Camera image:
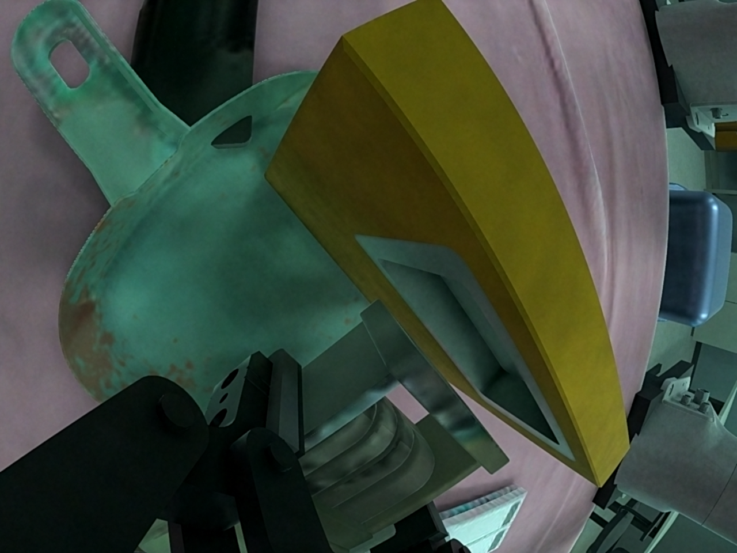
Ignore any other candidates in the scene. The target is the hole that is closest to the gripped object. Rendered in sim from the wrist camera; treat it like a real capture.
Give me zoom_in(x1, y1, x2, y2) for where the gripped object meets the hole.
zoom_in(220, 173, 600, 553)
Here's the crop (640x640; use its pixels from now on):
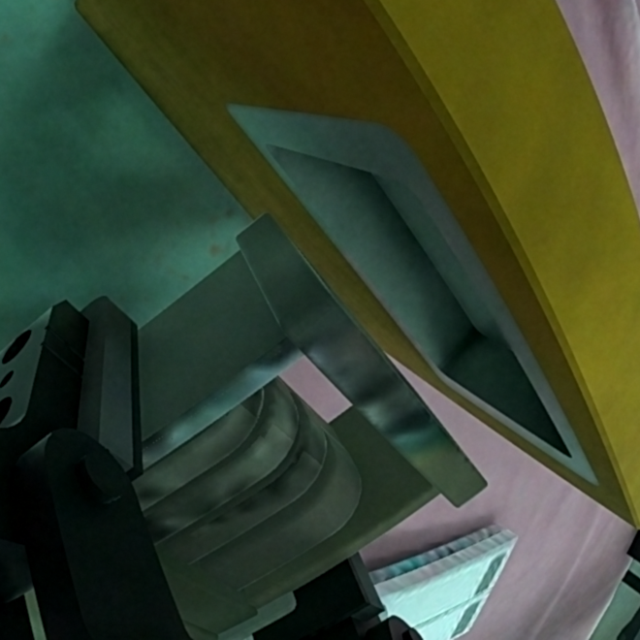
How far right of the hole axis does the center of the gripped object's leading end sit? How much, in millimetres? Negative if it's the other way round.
-0.6
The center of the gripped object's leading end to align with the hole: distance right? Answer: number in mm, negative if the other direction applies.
0.6
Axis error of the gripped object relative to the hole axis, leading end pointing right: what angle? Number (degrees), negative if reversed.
8
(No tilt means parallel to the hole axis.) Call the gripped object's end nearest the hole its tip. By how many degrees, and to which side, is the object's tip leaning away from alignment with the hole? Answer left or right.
8 degrees, right
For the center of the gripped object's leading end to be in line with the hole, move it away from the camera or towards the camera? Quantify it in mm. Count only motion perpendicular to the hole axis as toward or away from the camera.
14.6 mm towards
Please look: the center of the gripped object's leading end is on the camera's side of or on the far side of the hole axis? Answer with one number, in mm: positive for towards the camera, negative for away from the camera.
-14.6
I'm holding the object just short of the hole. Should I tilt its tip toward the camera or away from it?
Away from the camera.
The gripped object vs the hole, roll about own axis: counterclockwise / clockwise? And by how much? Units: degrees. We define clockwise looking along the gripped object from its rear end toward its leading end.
1° counterclockwise
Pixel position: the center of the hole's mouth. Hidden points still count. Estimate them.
[432, 314]
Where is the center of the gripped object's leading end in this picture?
[386, 357]
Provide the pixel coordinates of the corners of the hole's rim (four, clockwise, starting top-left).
[260, 141], [409, 183], [574, 461], [441, 372]
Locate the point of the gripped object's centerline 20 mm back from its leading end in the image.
[288, 431]
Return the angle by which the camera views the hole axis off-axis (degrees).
78
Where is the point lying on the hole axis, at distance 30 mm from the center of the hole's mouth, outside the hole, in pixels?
[276, 469]
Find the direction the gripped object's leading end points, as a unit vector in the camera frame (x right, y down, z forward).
[0.78, -0.63, 0.00]
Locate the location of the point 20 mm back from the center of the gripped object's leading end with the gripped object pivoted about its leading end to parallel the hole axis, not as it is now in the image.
[297, 445]
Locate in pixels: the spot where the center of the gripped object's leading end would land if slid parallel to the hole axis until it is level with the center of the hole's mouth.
[416, 326]
